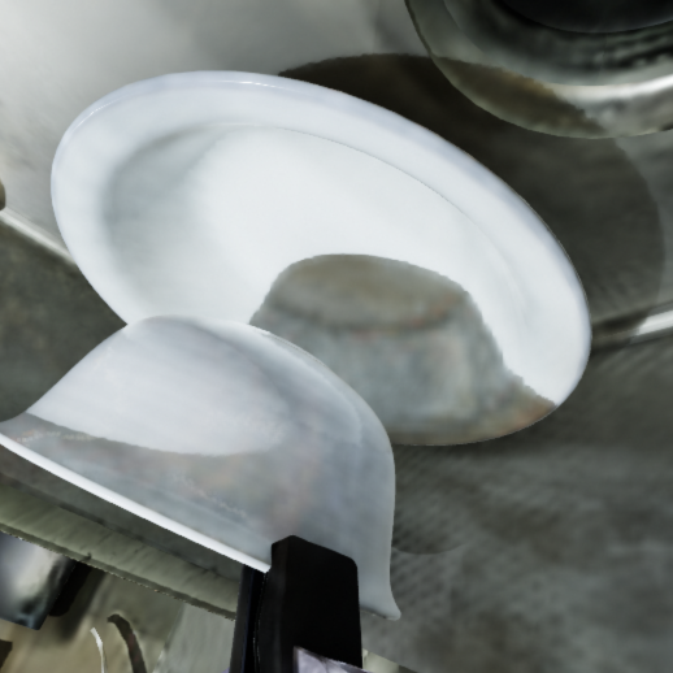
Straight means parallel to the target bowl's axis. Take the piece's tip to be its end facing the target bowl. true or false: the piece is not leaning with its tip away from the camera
true
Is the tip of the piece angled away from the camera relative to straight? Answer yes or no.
no
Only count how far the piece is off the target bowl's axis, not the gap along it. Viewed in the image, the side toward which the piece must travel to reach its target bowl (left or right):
Right
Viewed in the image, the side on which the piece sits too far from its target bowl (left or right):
Left
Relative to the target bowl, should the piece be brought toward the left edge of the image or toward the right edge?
It should be brought toward the right edge.
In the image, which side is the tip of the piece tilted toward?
Right
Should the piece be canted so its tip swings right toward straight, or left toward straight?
Left
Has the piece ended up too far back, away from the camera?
Yes
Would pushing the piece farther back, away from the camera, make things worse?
Yes
